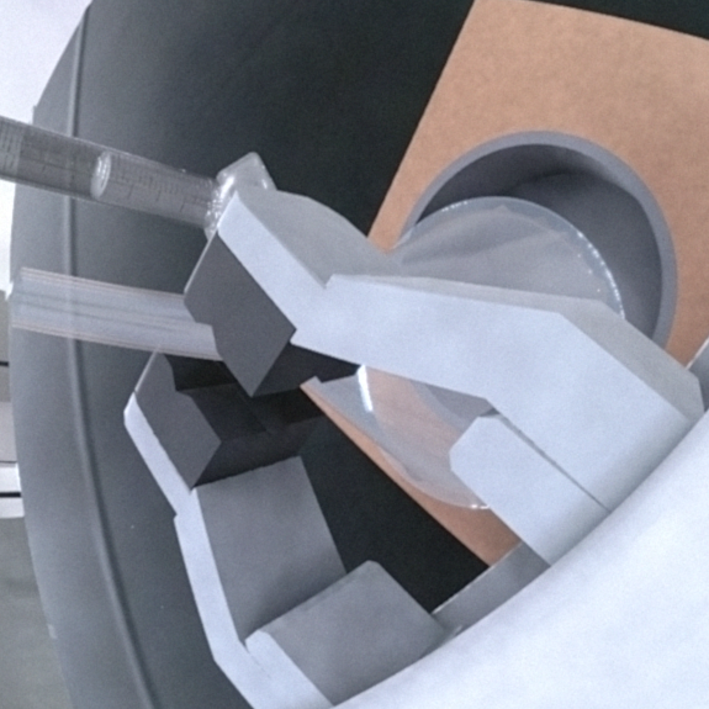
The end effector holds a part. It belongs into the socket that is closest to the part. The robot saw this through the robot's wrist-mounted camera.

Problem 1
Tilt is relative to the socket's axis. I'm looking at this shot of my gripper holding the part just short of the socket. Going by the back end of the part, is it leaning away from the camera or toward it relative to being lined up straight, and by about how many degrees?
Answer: Away from the camera, 2°

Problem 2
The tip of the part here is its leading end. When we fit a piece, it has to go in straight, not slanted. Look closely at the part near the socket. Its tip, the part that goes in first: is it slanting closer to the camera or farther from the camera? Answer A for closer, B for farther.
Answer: A

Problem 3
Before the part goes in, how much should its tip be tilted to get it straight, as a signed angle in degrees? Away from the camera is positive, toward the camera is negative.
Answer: +2°

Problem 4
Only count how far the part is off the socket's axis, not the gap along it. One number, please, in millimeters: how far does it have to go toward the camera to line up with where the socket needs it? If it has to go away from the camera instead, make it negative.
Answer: -1 mm

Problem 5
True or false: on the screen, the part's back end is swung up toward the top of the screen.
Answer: True

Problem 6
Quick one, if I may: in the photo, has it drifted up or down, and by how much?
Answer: Down, 15 mm

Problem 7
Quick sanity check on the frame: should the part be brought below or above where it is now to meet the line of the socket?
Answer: Above

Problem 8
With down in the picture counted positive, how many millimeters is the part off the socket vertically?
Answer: 15 mm
